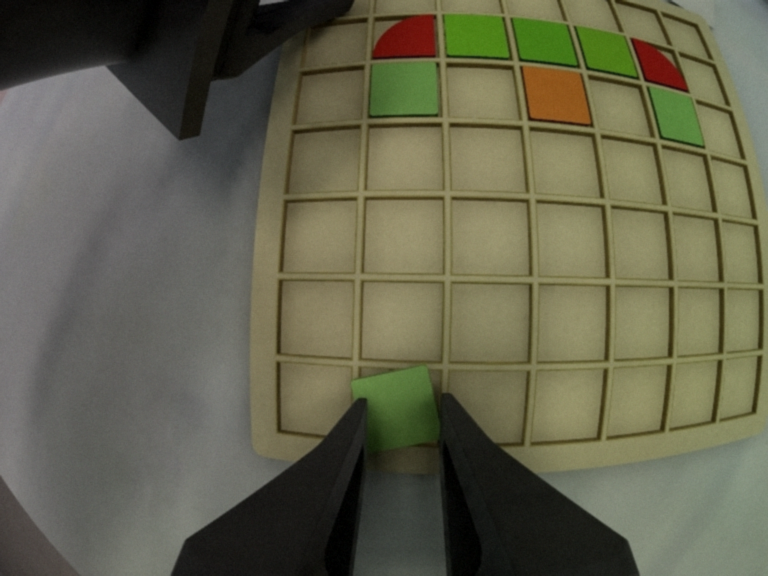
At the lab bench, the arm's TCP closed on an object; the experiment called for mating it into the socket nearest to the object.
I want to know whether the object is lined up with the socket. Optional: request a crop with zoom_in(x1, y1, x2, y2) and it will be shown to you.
zoom_in(310, 300, 470, 460)
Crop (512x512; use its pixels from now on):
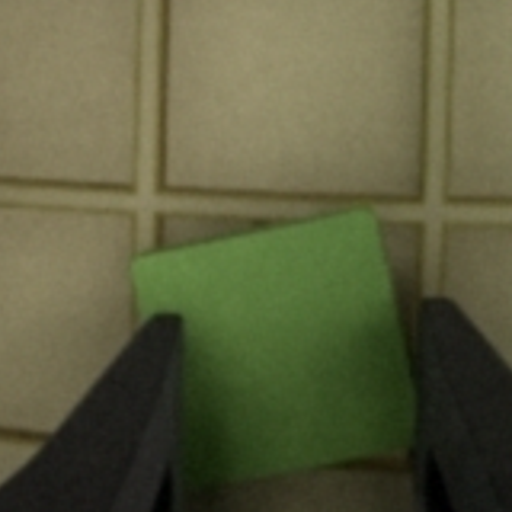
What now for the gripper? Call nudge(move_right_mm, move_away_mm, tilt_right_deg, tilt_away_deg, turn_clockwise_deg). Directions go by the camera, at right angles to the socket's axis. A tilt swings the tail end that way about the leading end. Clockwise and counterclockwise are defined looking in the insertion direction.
nudge(0.4, 0.2, 0, 1, 15)
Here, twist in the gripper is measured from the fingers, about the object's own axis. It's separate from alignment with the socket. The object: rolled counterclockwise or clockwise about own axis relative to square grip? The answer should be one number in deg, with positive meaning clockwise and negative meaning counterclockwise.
-14
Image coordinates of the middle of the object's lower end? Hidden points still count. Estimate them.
[279, 345]
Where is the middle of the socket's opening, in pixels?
[283, 345]
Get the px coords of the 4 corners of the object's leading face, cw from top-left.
[133, 251], [374, 200], [425, 433], [189, 478]
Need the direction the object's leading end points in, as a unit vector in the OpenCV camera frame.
[0.11, 0.09, 0.99]
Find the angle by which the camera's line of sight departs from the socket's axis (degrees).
15°
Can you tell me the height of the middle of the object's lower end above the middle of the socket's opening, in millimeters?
1 mm
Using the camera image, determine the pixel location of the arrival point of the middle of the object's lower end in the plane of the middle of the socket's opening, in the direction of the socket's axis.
[280, 342]
